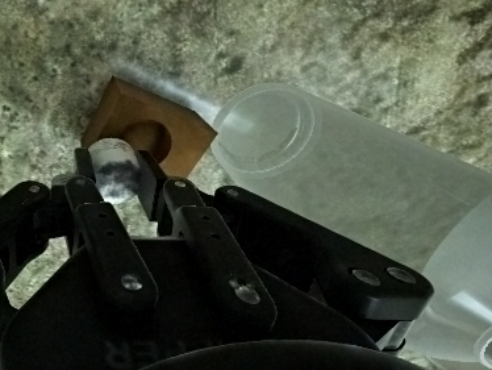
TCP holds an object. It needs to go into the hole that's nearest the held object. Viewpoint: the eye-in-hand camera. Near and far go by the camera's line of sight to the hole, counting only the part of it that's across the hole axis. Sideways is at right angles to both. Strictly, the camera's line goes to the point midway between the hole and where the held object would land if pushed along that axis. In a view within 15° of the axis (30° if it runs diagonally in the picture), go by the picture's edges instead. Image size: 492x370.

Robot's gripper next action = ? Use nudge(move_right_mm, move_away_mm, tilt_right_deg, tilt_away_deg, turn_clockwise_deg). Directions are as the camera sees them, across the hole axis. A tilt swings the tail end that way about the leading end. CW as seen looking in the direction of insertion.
nudge(20.1, -0.4, 0, -5, 0)
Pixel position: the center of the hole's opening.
[142, 145]
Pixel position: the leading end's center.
[109, 160]
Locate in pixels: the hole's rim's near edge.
[135, 120]
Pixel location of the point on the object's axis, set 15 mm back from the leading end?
[113, 176]
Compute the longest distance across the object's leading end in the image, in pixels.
52
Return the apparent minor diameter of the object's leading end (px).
42
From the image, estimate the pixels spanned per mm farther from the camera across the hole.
1.6
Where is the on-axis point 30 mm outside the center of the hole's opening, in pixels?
[156, 173]
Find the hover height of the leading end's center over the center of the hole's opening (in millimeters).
3.6
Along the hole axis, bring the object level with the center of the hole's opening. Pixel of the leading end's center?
[108, 157]
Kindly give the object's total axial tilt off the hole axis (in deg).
5
